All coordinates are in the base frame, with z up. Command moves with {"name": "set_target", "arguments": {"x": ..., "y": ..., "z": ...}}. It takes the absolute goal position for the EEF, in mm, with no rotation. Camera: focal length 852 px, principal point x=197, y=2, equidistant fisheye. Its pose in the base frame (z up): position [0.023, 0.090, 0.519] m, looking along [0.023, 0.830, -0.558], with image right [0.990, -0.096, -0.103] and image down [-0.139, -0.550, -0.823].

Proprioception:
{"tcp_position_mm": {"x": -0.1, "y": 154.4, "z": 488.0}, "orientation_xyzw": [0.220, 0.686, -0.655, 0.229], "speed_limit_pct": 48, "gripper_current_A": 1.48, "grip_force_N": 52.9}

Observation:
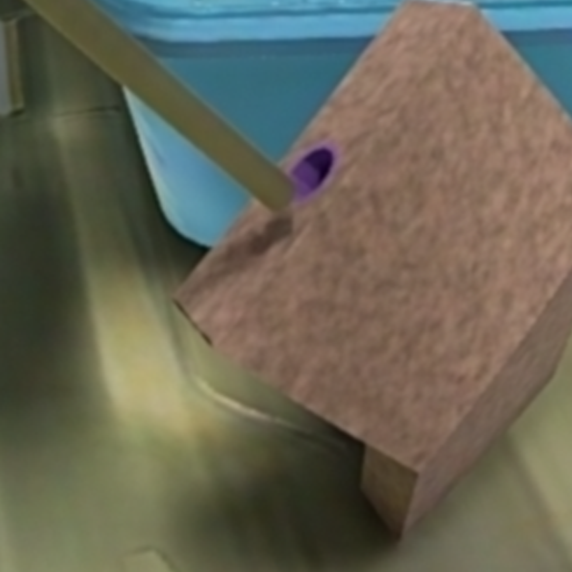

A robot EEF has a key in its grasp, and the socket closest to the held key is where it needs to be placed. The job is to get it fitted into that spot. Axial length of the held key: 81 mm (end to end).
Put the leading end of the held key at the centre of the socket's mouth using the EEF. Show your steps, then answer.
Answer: Now at {"x": -0.1, "y": 154.4, "z": 488.0}
Move by {"x": 4.2, "y": 5.4, "z": -2.5}
x: -0.1 + 4.2 = 4.1
y: 154.4 + 5.4 = 159.8
z: 488.0 - 2.5 = 485.5
Answer: {"name": "set_target", "arguments": {"x": 4.1, "y": 159.8, "z": 485.5}}
